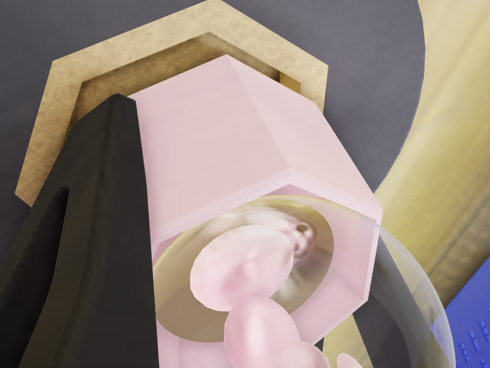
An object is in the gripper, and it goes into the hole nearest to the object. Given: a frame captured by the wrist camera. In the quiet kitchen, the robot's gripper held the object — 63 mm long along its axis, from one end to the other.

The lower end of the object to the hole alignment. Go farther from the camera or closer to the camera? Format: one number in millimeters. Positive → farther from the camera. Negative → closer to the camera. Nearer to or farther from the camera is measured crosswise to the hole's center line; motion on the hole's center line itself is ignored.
-2

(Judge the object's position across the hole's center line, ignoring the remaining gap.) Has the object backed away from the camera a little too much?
Yes

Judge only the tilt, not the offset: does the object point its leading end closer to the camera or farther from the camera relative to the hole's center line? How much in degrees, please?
farther, 3°

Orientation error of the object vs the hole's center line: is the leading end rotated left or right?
left
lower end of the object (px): (201, 175)
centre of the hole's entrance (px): (185, 155)
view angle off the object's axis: 41°
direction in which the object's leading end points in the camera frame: [-0.33, -0.57, 0.76]
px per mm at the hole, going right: 5.1
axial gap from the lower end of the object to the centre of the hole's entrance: 4 mm
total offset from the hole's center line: 3 mm
